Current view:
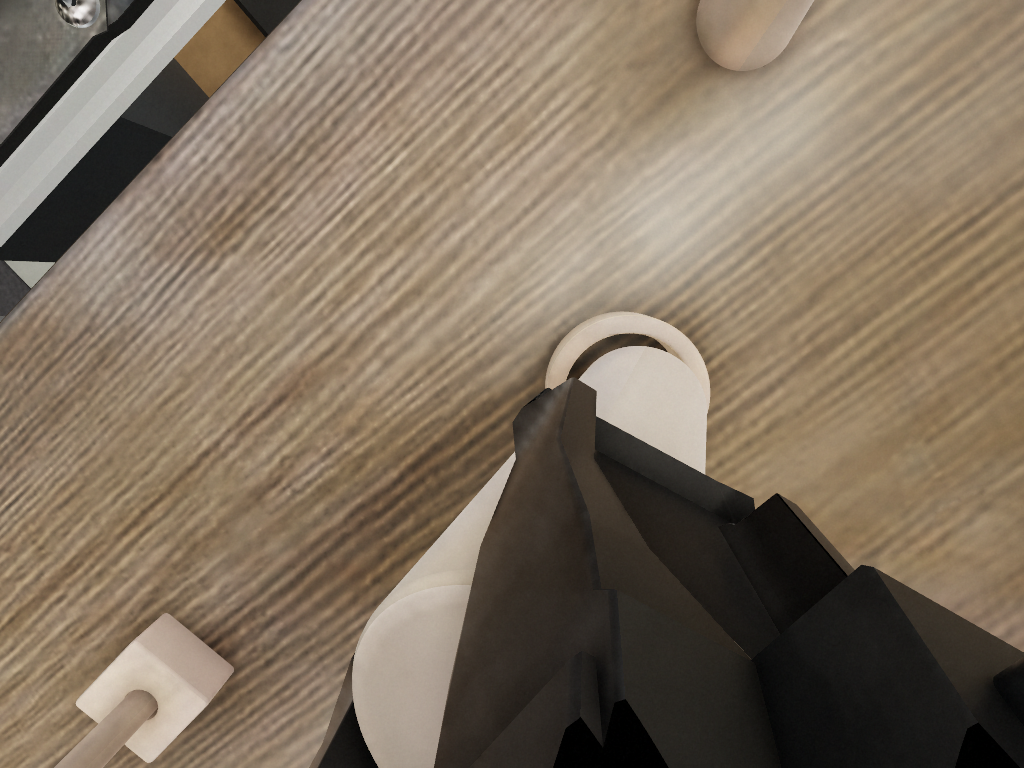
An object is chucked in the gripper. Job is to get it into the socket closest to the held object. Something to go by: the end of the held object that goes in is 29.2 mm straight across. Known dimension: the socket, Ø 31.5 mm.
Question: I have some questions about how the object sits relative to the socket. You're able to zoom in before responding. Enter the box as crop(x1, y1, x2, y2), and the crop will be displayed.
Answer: crop(510, 290, 740, 520)
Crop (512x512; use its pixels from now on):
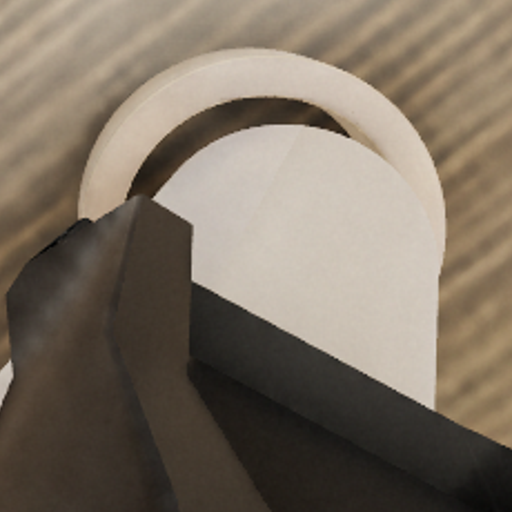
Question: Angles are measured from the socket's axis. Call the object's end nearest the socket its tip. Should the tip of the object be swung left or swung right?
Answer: It should be swung left.
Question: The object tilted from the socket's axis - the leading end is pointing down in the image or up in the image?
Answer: Up
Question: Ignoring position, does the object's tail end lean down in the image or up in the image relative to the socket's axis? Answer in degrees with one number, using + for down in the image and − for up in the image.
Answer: 5
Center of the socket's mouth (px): [262, 238]
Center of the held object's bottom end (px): [286, 264]
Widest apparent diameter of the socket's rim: 289 px
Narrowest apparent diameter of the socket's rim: 274 px
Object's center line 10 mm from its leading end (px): [273, 296]
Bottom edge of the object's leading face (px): [281, 398]
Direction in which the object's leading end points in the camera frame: [0.33, -0.25, 0.91]
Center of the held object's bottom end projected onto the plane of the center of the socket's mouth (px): [266, 239]
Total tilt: 17°
